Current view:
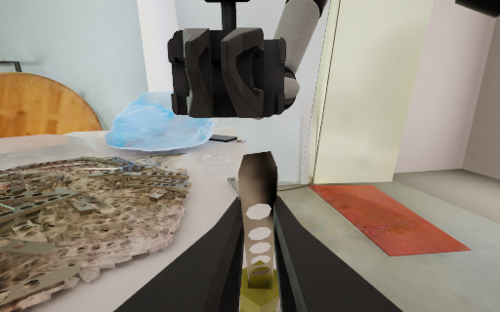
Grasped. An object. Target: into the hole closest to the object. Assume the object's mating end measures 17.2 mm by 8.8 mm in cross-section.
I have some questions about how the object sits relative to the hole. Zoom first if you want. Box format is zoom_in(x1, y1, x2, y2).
zoom_in(220, 212, 320, 312)
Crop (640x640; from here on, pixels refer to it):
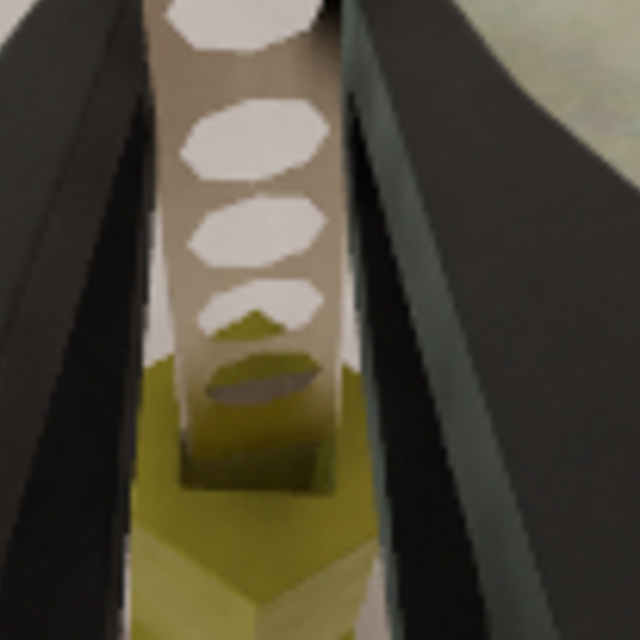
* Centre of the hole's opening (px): [257, 446]
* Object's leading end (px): [257, 416]
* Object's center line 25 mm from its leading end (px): [252, 307]
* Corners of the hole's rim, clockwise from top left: [179, 399], [334, 406], [338, 495], [176, 488]
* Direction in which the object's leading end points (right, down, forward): [0.05, 0.78, 0.63]
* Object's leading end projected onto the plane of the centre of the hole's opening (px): [255, 429]

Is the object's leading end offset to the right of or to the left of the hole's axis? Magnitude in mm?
0 mm

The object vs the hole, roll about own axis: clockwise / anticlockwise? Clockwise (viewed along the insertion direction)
Anticlockwise

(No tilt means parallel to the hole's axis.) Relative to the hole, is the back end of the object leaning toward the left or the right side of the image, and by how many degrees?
Toward the left side, 5 degrees

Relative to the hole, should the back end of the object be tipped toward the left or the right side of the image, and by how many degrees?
Toward the right side, 5 degrees
